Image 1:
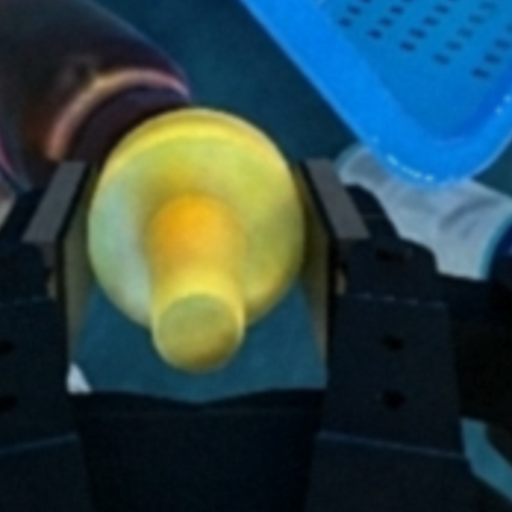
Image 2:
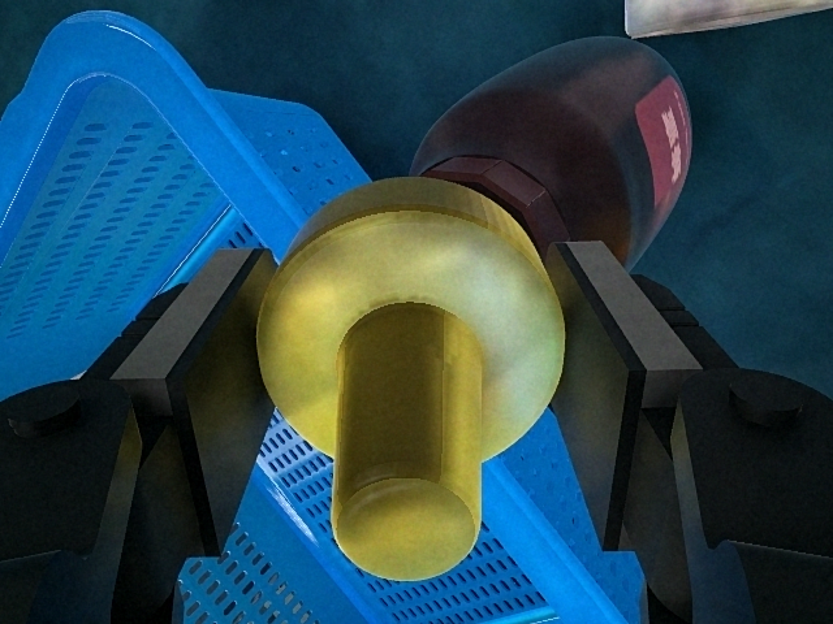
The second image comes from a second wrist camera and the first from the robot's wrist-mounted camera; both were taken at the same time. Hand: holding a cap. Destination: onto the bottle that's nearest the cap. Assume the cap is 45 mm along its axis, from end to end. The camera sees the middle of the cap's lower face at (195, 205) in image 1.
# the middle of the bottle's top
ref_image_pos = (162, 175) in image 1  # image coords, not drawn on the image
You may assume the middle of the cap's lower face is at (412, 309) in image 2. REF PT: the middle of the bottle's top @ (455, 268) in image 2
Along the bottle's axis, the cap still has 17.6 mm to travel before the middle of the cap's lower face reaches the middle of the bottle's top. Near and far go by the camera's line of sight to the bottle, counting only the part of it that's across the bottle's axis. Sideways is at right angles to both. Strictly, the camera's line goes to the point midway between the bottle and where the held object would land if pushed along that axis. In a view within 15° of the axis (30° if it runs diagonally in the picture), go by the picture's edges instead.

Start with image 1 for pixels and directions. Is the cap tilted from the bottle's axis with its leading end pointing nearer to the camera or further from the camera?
further
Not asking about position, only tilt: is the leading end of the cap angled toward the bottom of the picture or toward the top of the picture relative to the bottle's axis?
up
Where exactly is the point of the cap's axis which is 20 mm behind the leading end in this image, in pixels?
(196, 253)
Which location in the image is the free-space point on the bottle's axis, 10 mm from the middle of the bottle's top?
(181, 191)
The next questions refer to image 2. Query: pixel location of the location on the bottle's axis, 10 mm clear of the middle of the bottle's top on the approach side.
(431, 290)
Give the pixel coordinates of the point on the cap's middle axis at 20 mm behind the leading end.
(410, 380)
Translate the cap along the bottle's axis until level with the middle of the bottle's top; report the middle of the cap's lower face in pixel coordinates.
(457, 268)
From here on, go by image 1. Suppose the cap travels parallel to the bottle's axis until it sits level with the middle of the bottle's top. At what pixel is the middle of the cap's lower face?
(161, 176)
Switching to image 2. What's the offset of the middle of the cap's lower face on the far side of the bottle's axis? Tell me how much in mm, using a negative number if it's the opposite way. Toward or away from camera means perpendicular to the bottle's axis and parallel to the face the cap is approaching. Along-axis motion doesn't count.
-0.3
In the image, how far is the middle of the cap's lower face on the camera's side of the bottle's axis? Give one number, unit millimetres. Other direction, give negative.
+0.3
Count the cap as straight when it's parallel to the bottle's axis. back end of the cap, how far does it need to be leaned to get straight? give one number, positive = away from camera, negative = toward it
+18°
